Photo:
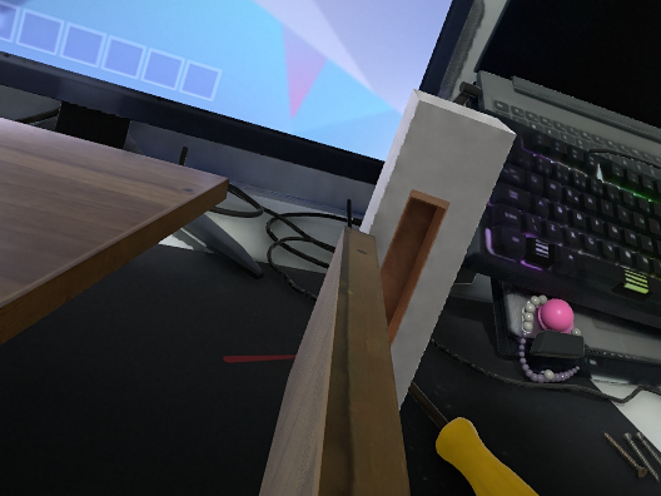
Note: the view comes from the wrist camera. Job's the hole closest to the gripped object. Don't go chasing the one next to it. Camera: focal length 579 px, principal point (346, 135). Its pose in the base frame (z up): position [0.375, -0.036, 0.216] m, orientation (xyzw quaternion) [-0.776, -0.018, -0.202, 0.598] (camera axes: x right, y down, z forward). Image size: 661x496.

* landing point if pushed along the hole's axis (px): (333, 292)
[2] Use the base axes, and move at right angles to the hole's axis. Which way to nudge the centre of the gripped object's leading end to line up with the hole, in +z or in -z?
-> +z
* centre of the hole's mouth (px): (398, 276)
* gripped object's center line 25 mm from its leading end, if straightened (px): (326, 342)
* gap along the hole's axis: 13.0 mm
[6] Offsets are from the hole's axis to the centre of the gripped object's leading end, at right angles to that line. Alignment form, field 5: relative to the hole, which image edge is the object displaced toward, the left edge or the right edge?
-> Left edge
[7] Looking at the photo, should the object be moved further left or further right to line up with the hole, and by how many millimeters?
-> Further right, 26.6 mm
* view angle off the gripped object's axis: 20°
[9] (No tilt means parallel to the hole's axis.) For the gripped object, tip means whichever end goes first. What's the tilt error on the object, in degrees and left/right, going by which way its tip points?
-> 2° left
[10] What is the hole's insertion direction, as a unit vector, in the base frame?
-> [0.28, 0.96, 0.00]
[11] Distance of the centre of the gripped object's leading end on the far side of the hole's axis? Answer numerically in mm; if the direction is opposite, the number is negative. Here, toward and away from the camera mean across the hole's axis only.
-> +8.6
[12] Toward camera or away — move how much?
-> 8.6 mm toward the camera.
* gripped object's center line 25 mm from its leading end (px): (328, 332)
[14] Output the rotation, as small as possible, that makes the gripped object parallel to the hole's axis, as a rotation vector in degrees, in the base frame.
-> [8, -2, 1]
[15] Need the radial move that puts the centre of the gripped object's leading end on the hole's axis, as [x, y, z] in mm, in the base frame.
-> [21.8, -6.3, 16.4]
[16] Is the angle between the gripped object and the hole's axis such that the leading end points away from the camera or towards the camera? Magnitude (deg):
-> 8° away
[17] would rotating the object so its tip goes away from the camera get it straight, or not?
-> no
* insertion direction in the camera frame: [0.05, -0.20, 0.98]
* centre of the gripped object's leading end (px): (331, 307)
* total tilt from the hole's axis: 8°
